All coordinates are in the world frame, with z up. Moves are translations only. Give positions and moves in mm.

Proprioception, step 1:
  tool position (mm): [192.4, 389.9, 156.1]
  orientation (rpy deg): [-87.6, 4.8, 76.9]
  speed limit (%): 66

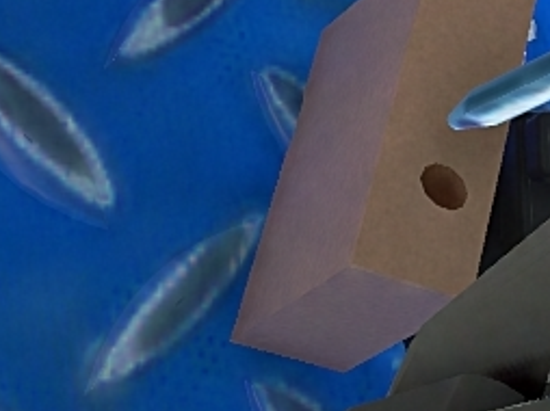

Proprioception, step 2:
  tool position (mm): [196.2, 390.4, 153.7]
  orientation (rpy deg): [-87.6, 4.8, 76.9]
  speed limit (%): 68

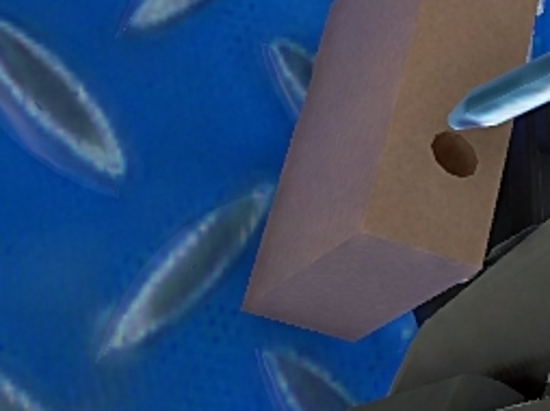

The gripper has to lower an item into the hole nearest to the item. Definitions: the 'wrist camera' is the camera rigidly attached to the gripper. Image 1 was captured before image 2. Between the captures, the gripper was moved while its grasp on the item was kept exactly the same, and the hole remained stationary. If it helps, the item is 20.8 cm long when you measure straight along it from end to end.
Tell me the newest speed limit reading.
68%

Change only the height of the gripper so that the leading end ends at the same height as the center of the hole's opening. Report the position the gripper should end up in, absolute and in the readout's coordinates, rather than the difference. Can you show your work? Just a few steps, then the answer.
Now at [196.2, 390.4, 153.7]
Move by [0.0, 0.0, -6.4]
x: 196.2 + 0.0 = 196.2
y: 390.4 + 0.0 = 390.4
z: 153.7 - 6.4 = 147.3
Answer: [196.2, 390.4, 147.3]

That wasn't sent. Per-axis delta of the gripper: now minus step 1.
[3.8, 0.5, -2.4]
